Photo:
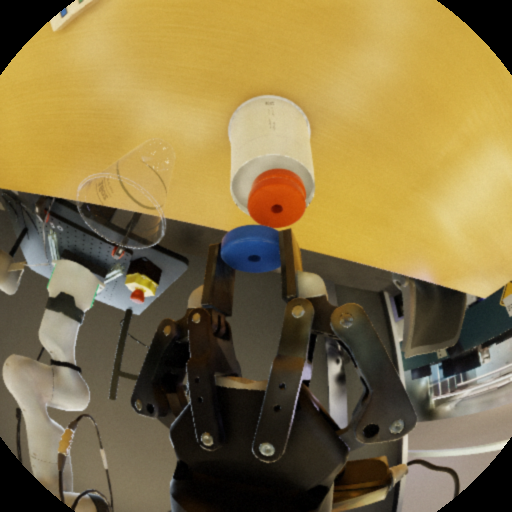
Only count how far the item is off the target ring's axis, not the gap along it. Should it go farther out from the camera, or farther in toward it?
Farther in toward the camera, 3.4 mm.

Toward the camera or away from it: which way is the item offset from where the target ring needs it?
Away

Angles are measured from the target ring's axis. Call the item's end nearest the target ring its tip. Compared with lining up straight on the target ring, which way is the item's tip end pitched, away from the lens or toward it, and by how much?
Toward the lens, 5°

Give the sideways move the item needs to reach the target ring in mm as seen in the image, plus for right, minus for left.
+13.4 mm
